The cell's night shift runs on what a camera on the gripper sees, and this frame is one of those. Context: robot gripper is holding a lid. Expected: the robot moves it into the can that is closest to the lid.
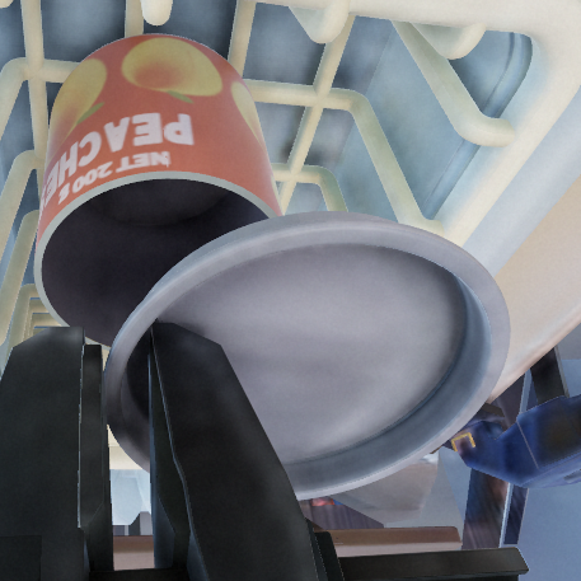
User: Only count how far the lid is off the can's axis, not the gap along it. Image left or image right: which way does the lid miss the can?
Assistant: Image right
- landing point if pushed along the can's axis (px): (256, 202)
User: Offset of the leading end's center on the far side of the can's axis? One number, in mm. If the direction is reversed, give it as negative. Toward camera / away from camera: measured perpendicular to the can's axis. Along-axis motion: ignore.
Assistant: -19
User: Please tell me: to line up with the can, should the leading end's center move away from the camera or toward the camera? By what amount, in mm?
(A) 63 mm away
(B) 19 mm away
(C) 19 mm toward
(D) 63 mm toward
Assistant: B
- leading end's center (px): (290, 363)
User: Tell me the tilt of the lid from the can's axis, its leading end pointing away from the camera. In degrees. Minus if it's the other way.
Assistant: 10
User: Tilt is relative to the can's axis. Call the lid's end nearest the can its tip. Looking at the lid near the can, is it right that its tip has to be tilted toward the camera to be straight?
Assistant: Yes
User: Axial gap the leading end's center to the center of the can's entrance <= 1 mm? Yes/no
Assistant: no
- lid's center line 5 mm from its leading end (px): (295, 384)
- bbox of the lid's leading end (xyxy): [123, 211, 466, 460]
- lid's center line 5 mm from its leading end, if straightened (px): (295, 387)
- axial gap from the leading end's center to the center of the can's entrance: 42 mm
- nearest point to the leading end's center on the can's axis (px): (176, 431)
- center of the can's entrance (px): (164, 282)
